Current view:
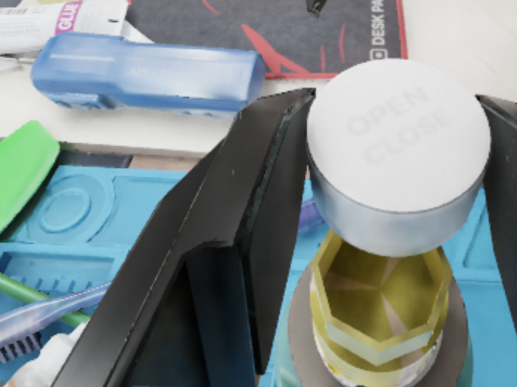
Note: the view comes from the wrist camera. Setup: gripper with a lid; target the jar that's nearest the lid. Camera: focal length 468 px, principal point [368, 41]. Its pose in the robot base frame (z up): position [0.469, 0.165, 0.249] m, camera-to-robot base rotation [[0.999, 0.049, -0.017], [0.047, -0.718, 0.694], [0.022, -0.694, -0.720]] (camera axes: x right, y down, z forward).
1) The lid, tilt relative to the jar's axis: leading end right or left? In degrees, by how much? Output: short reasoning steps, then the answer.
Leading end at [393, 172]
10 mm back along its center line: [395, 145]
If it were straight, that would be at [396, 147]
The difference has a component of 0.4 px left
At about 5.16 px/mm, that's 0.4 / 5.16 = 0.1 mm
Its back end leans asin(0.1 / 10) = 1° that way, so its leading end points right
Answer: 1° right
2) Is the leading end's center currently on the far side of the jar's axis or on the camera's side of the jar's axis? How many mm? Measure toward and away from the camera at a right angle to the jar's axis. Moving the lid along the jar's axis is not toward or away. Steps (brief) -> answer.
Leading end at [393, 172], jar at [381, 267]
Gap along the axis ≈ 16.2 mm
Pushed straight on, it lands at [388, 206]
Its miss has a component of 61.5 px away from the camera
Scale that way ≈ 4.46 px/mm
Offset = 61.5 / 4.46 = 13.8 mm
Answer: 13.8 mm to the far side
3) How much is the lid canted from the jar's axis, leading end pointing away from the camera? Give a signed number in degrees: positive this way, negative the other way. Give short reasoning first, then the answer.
If it were straight, the lid would be seen about 29° from end-on
It's seen about 30° from end-on
Its back end leans 30 - 29 = 1° away from the camera, so its leading end points towards the camera
Answer: -1
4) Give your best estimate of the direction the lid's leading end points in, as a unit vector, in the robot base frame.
[0.01, -0.03, -1.00]
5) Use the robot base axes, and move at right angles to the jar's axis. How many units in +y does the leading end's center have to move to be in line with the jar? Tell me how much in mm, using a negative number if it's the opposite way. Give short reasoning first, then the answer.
Move right ≈ 0.1 mm, along [0.99, -0.10, 0.00]
Move away from the camera ≈ -13.8 mm, along [0.10, 0.99, 0.00]
y: 0.1 × -0.1 + -13.8 × 0.99 = -13.7 mm
Answer: -13.7
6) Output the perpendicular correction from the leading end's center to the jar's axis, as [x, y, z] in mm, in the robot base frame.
[-1.3, -13.7, 0.0]
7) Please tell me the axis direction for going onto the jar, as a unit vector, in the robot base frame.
[0.00, 0.00, -1.00]
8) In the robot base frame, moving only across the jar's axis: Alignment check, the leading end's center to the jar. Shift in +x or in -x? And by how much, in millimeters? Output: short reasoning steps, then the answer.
Move right ≈ 0.1 mm, along [0.99, -0.10, 0.00]
Move away from the camera ≈ -13.8 mm, along [0.10, 0.99, 0.00]
x: 0.1 × 0.99 + -13.8 × 0.1 = -1.3 mm
Answer: 1.3 mm -x
